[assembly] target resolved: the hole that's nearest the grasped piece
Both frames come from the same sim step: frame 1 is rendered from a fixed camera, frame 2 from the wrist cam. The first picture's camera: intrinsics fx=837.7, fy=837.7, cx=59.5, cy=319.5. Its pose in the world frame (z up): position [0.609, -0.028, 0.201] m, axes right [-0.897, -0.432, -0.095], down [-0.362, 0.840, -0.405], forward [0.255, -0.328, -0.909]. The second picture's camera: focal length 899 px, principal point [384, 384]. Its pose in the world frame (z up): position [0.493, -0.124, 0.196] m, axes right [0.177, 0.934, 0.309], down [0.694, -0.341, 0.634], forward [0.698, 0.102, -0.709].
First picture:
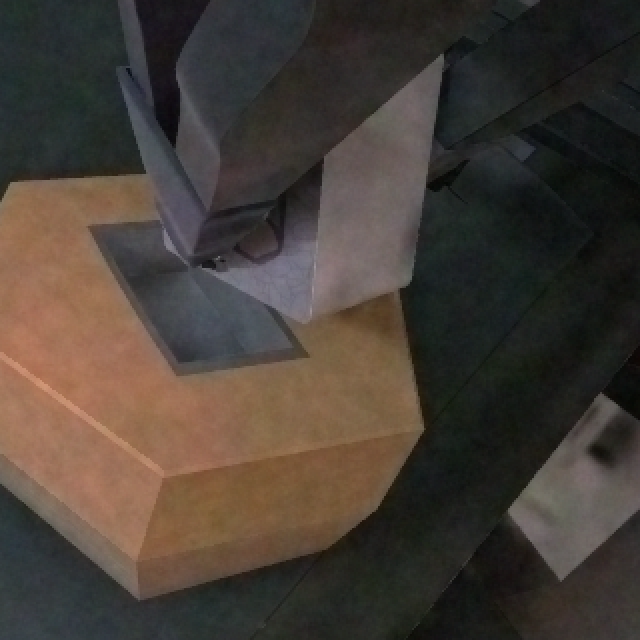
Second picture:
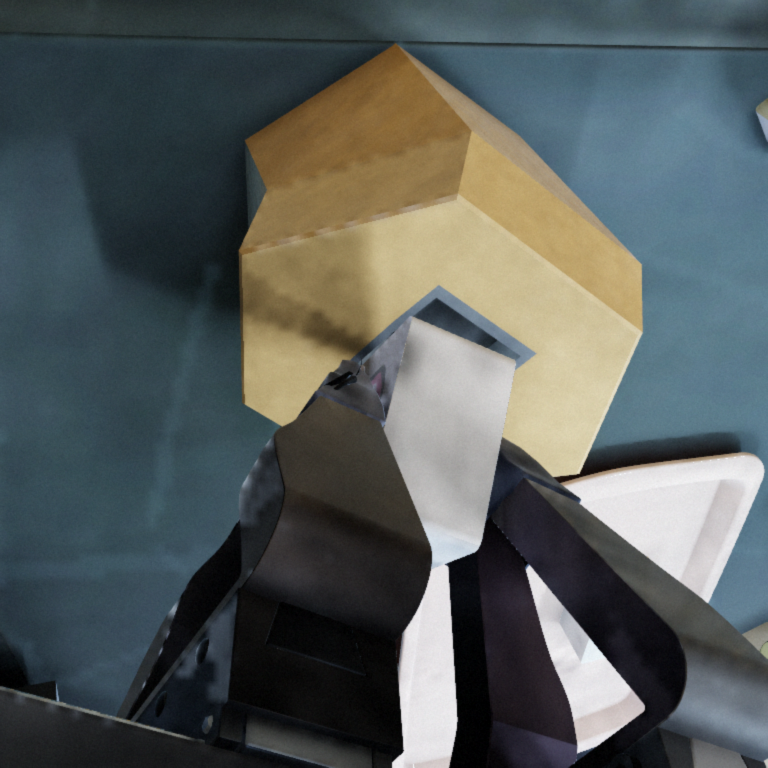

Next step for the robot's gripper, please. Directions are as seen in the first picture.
Swing the grasped piece's back end 14° to the right and 8° toward the viewer, pivoting on its leading end. Twist it 10° clockwise, as seen from its back end. Move the grasped piece 13.5 mm to the left and 6.0 mm away from the viewer. Then push it straight in.
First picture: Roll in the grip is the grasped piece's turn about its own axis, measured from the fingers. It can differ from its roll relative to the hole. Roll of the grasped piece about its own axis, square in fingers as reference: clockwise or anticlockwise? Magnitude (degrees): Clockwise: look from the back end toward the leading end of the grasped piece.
7° anticlockwise
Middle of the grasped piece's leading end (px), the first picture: [277, 267]
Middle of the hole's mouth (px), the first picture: [190, 286]
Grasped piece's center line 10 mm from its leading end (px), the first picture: [281, 211]
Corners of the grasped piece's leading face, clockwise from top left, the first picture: [163, 248], [253, 221], [409, 290], [309, 327]
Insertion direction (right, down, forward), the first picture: [-0.13, 0.76, 0.64]
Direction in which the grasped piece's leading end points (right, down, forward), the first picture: [0.06, 0.88, 0.47]
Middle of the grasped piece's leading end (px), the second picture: [424, 371]
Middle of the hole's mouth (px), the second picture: [422, 373]
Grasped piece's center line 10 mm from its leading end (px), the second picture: [412, 416]
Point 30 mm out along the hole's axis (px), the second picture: [398, 482]
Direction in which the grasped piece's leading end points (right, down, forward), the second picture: [0.23, -0.87, 0.44]
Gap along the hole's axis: 13.4 mm
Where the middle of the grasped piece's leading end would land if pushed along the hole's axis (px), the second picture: [433, 325]
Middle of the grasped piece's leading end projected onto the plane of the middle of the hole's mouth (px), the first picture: [256, 327]
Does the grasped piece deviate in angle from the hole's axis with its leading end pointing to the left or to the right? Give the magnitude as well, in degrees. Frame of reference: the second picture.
1° right
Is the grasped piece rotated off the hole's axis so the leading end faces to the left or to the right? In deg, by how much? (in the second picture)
1° right
